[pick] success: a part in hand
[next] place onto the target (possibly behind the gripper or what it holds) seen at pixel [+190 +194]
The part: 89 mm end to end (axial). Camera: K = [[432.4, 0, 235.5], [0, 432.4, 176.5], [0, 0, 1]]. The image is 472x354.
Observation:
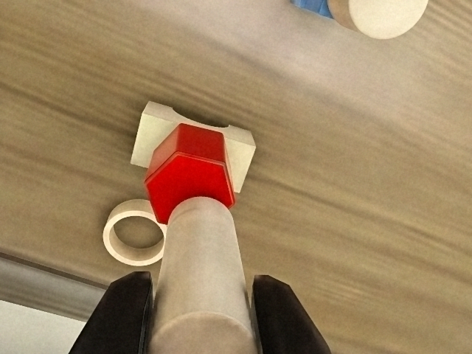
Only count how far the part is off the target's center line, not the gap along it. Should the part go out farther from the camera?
No
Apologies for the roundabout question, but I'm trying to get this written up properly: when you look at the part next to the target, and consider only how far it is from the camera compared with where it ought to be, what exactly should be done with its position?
Move it closer to the camera
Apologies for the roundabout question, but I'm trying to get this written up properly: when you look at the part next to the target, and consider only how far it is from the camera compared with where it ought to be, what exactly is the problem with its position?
It's too far from the camera
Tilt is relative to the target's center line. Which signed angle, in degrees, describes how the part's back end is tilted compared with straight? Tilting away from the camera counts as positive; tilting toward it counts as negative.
-9°
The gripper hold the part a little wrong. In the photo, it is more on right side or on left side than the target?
Right side
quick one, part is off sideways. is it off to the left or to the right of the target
to the right
